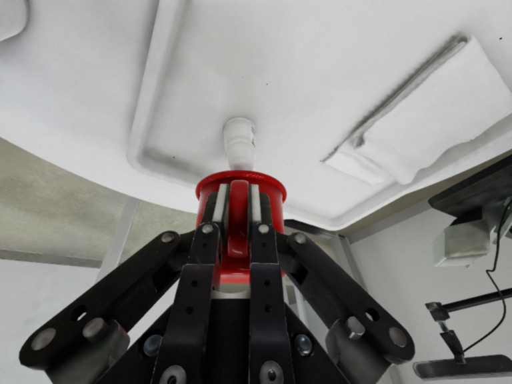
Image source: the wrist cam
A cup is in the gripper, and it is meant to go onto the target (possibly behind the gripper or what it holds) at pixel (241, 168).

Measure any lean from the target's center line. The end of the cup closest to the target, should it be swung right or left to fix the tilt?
It should be swung left.
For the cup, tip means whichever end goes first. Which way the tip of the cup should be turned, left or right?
It should be turned to the left.
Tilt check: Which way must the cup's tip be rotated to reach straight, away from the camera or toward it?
The tip must be rotated 10° away from the camera.
